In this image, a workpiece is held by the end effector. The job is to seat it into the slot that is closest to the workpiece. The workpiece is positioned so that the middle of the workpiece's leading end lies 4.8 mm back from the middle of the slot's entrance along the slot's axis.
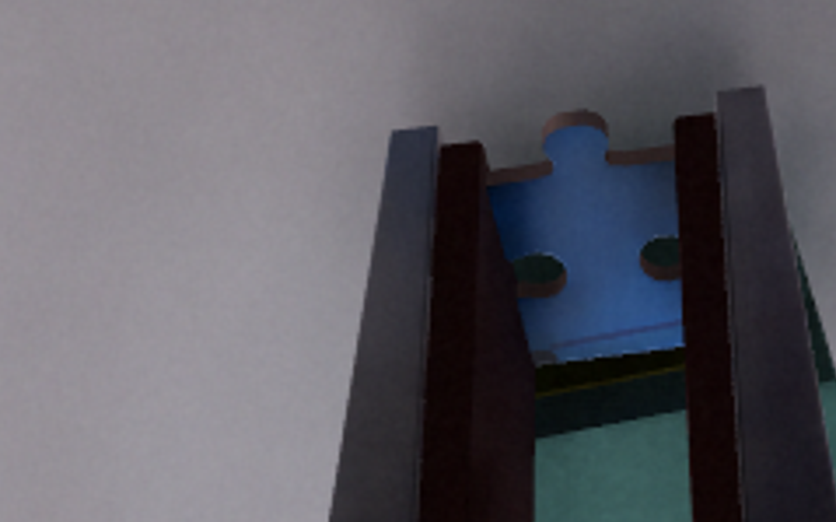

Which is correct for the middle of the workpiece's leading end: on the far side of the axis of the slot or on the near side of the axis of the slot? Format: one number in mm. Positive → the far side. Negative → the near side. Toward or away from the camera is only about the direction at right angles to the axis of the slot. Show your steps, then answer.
Leading end at [622, 347], slot at [615, 359]
Gap along the axis ≈ 4.8 mm
Pushed straight in, it lands at [631, 394]
Its miss has a component of 37.7 px to the near side
Scale that way ≈ 8.13 px/mm
Offset = 37.7 / 8.13 = 4.6 mm
=> -4.6

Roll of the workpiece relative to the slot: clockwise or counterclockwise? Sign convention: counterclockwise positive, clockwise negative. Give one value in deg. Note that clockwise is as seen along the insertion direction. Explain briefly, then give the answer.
Across its leading end, its midline runs from [525, 359] to [719, 334]
Matched to the slot, that would run from [526, 367] to [718, 327]
So it's rolled about 6° clockwise
=> -6

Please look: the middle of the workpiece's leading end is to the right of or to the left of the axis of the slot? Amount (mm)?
right, 0.7 mm

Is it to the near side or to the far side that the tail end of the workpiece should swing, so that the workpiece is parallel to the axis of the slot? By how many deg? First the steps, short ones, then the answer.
Leading end at [622, 347]
20 mm back along its center line: [581, 167]
If it were straight, that would be at [578, 131]
The difference has a component of 31.3 px to the near side
At about 7.91 px/mm, that's 31.3 / 7.91 = 4.0 mm
Its tail end leans asin(4.0 / 20) = 12° that way, so its leading end points to the far side
=> far side, 12°
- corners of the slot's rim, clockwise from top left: [502, 363], [723, 319], [732, 355], [507, 399]
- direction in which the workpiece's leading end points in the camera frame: [0.19, 0.64, 0.75]
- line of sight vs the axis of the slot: 51°
